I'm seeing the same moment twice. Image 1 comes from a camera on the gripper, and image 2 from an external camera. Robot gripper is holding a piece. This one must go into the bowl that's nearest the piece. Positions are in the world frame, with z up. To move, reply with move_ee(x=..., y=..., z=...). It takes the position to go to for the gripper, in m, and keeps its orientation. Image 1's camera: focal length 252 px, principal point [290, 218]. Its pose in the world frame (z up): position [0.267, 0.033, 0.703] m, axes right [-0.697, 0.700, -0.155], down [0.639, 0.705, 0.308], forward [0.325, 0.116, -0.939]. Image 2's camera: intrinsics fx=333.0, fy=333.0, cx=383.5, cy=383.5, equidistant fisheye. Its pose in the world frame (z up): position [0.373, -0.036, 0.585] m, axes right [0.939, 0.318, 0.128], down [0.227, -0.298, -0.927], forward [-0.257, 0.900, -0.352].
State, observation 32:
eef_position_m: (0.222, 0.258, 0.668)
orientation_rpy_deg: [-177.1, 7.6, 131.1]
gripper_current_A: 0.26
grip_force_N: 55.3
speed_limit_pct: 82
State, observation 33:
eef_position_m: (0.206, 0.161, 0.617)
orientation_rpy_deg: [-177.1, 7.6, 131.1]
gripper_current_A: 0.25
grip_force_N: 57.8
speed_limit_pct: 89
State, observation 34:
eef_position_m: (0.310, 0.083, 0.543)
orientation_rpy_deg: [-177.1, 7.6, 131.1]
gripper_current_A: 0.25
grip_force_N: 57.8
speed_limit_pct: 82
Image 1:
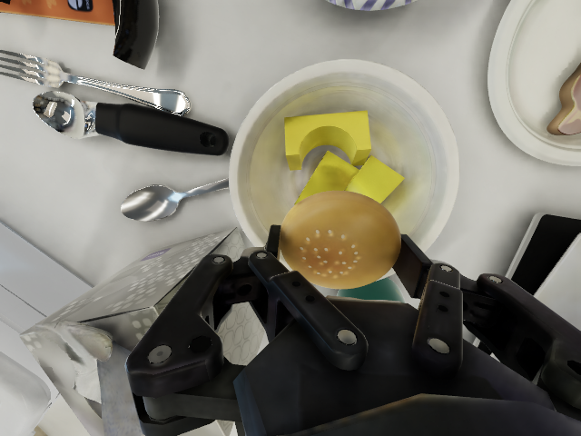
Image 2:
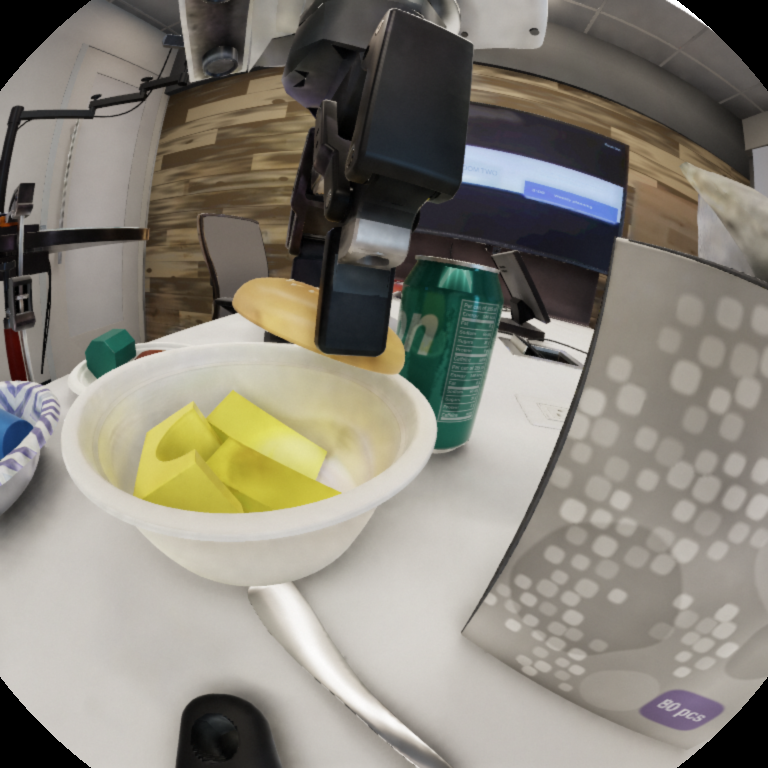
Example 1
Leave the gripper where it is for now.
move_ee(x=0.310, y=0.083, z=0.543)
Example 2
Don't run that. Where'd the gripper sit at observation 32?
(0.222, 0.258, 0.668)
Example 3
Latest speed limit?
82%
